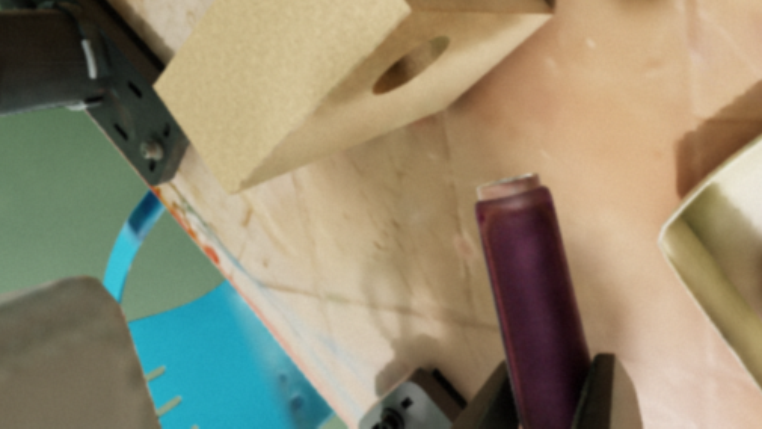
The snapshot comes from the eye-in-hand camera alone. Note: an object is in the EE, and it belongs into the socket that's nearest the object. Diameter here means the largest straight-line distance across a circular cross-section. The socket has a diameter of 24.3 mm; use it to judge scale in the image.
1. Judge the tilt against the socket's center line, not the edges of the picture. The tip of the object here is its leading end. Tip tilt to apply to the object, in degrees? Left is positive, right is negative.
+24°
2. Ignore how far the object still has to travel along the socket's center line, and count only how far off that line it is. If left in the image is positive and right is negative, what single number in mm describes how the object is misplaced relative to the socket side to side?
-2.0 mm
